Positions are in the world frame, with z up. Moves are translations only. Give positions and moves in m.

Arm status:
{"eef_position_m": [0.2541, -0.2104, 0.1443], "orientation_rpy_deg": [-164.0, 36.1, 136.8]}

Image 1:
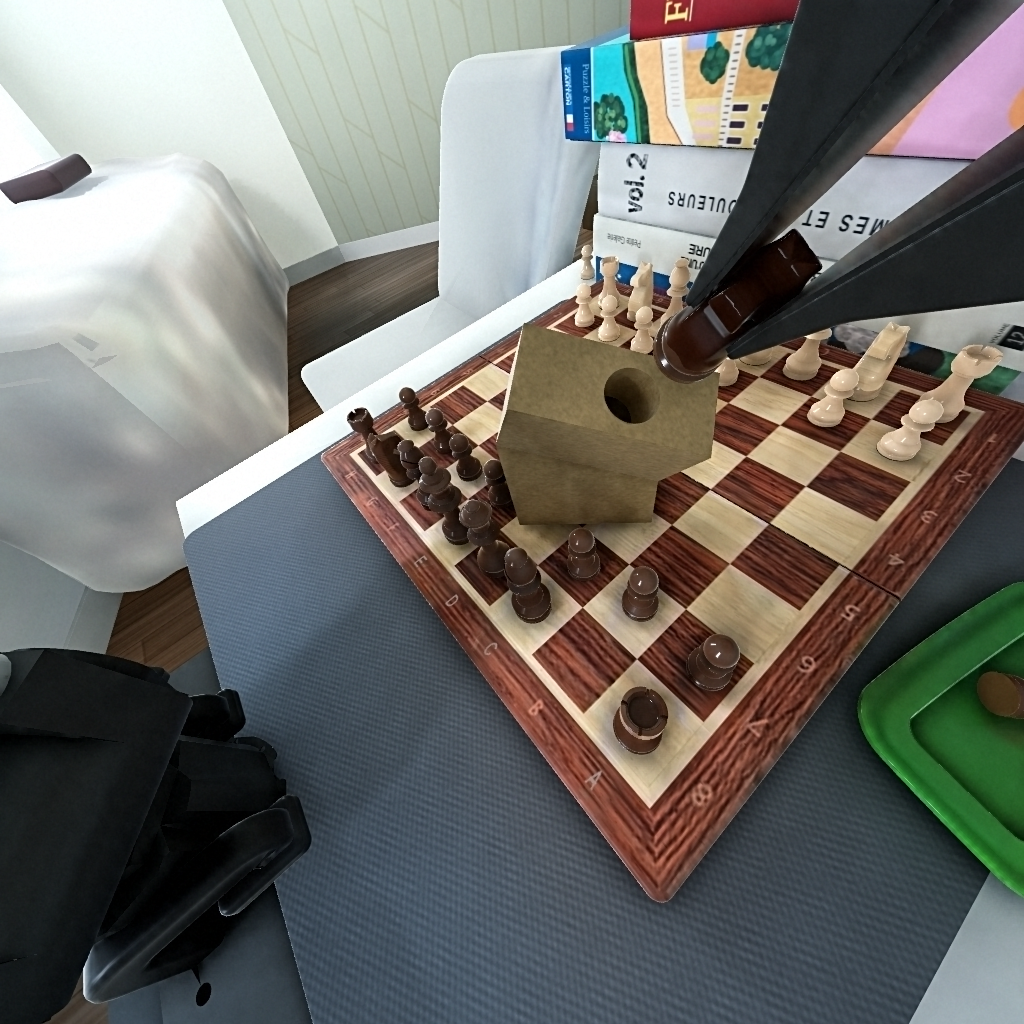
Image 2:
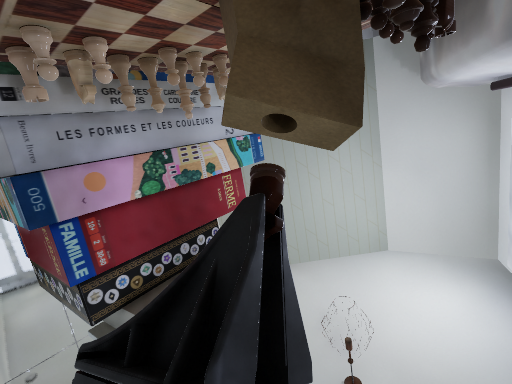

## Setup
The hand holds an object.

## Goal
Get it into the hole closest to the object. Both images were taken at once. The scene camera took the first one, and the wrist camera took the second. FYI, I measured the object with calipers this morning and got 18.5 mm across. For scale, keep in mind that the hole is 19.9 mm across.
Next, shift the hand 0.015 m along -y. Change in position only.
[0.0000, -0.0150, 0.0000]
